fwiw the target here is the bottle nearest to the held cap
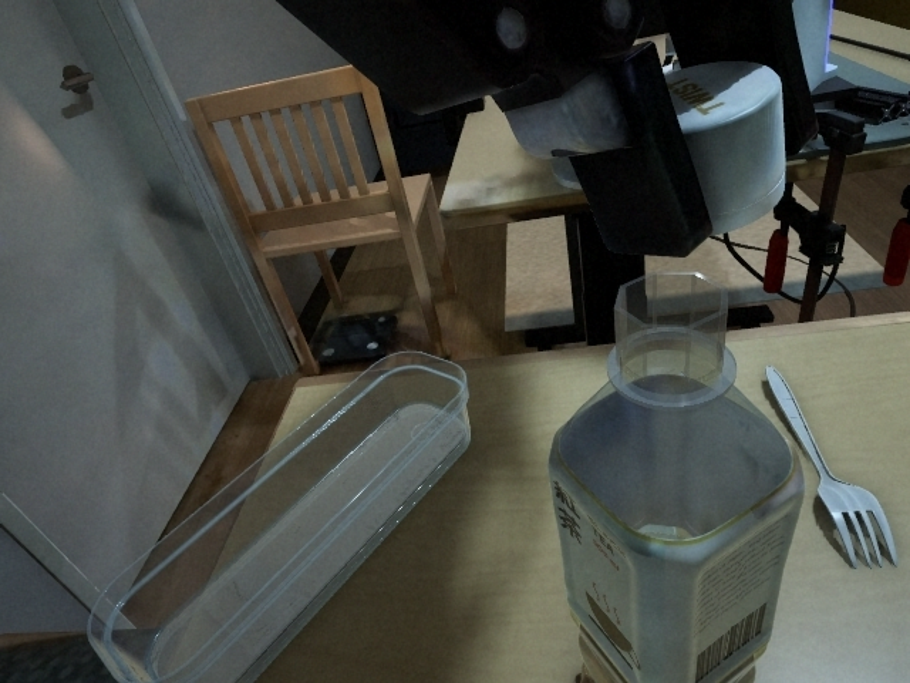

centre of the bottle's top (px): [670, 297]
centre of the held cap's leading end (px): [700, 193]
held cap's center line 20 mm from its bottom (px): [694, 102]
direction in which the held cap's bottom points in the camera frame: [0.33, 0.71, 0.63]
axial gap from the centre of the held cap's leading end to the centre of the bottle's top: 24.9 mm
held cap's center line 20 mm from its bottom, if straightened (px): [705, 95]
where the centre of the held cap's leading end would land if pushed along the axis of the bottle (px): [696, 292]
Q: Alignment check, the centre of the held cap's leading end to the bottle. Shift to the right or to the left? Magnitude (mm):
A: left, 5.6 mm
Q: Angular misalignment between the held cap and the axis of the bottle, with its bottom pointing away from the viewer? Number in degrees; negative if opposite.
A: 8
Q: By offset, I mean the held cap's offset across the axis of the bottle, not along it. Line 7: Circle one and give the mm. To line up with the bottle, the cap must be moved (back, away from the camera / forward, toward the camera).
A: Forward, toward the camera, 2.3 mm
